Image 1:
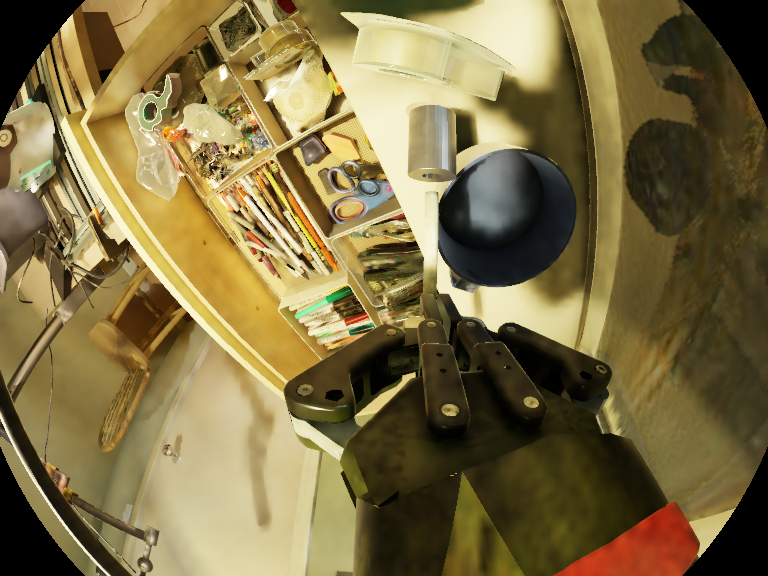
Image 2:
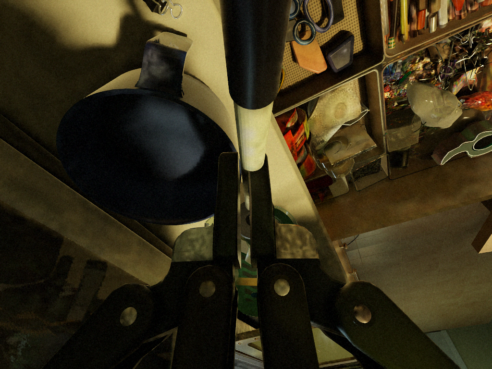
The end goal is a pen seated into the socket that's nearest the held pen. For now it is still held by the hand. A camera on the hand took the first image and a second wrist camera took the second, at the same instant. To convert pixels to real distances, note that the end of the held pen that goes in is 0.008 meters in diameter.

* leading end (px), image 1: (431, 192)
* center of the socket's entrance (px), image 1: (431, 176)
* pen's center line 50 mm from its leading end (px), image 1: (430, 277)
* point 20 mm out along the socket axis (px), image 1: (431, 210)
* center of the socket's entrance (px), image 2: (253, 218)
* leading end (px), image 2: (251, 205)
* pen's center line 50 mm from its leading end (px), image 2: (251, 185)
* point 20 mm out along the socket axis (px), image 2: (254, 215)
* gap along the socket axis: 7 mm
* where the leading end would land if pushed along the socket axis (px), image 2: (250, 206)
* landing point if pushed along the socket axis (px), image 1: (431, 180)

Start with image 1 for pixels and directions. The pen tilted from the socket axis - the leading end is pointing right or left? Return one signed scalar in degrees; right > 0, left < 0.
-1

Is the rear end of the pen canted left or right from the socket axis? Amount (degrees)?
right, 1°

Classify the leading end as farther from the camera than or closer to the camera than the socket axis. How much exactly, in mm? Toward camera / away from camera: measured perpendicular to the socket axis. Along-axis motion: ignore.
farther, 8 mm

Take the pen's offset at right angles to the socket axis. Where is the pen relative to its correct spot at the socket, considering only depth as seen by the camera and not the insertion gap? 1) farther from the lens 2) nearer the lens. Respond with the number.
1

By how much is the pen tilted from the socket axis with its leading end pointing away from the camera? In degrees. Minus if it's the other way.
-2
